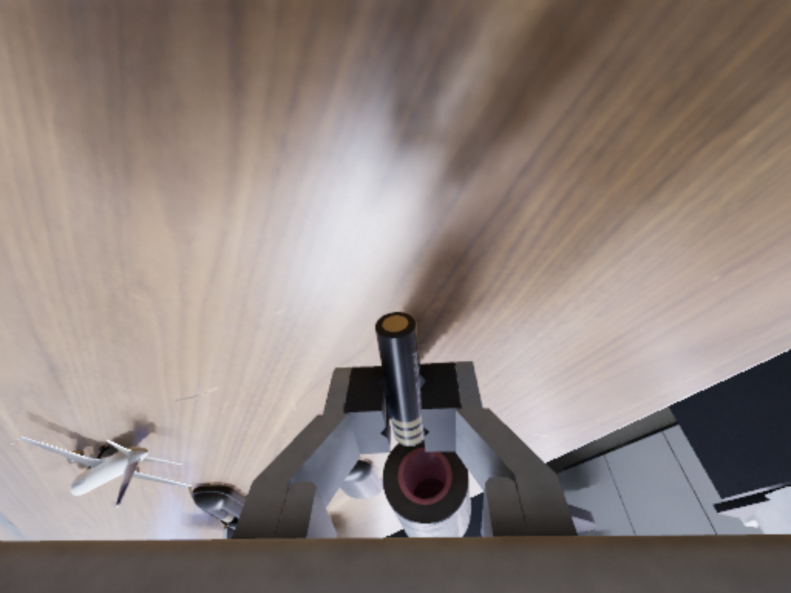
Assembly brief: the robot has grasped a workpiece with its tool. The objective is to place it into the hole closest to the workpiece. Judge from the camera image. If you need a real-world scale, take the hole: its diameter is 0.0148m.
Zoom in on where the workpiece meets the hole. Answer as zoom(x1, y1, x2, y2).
zoom(300, 300, 530, 530)
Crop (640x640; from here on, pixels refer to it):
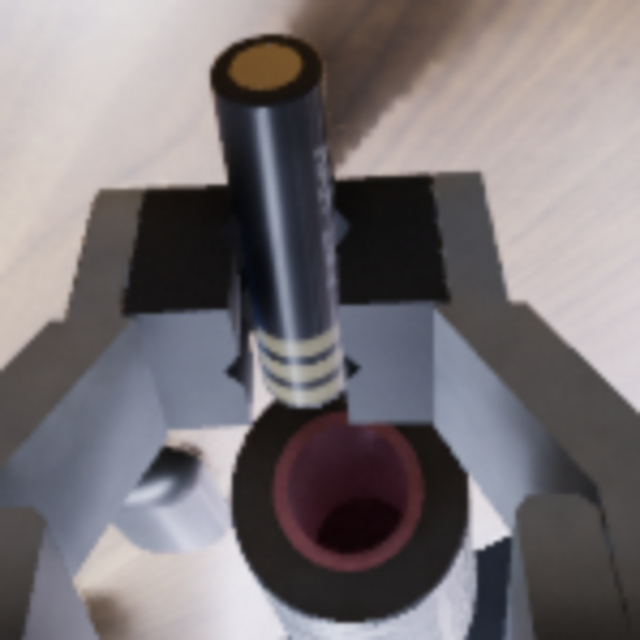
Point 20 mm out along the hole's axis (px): (328, 420)
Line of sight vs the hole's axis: 19.3°
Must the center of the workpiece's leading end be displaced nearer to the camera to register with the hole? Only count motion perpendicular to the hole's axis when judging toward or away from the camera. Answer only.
Yes
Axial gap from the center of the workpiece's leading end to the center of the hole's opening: 19 mm
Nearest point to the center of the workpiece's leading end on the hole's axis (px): (329, 425)
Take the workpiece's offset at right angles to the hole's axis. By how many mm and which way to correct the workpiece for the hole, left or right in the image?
1 mm right
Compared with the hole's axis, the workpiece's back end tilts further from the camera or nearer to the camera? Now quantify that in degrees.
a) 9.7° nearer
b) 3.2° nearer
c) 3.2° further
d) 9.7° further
d
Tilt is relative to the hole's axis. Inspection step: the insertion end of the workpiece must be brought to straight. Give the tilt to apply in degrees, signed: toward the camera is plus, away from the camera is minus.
-9.7°
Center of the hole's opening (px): (347, 486)
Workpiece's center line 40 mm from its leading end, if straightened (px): (244, 171)
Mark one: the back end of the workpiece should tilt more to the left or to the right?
left
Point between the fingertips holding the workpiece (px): (294, 213)
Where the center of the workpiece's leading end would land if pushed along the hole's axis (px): (326, 438)
